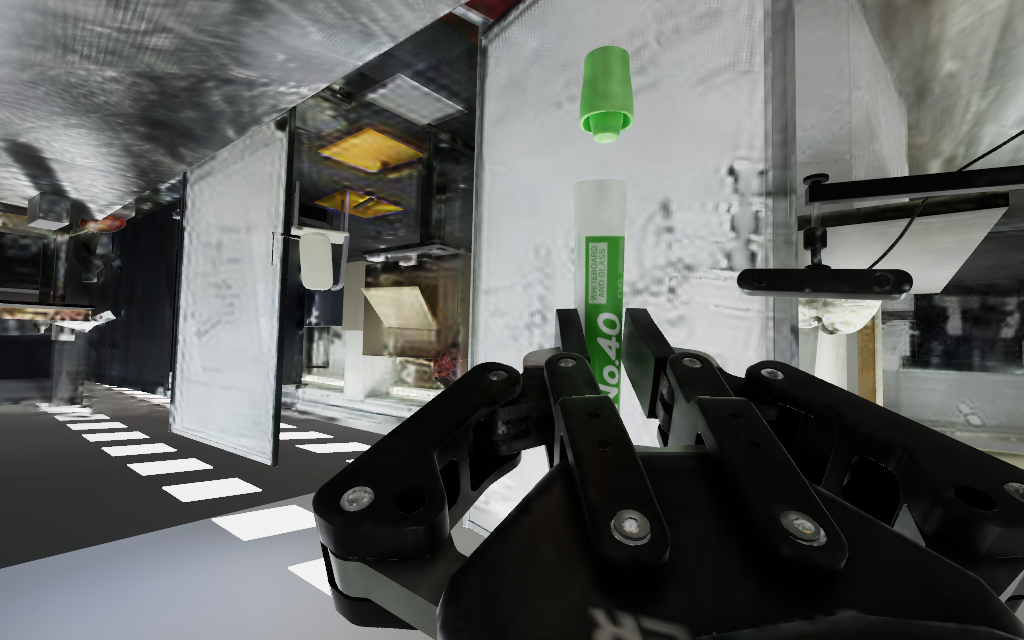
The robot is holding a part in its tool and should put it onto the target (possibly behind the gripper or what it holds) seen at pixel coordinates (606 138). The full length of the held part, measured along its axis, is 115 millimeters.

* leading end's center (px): (600,183)
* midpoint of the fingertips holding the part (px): (597,334)
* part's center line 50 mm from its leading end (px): (597,326)
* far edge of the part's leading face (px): (600,187)
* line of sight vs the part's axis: 81.5°
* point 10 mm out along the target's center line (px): (605,166)
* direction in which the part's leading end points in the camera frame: [-0.01, -0.99, -0.13]
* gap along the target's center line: 15.7 mm
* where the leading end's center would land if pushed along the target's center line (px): (600,138)
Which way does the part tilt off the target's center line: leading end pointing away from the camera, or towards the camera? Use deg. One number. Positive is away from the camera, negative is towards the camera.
-10.5
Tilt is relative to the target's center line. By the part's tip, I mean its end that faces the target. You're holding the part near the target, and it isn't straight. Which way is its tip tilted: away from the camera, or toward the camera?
toward
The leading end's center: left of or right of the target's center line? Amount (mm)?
left, 1.8 mm
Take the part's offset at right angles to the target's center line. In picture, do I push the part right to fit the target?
Yes
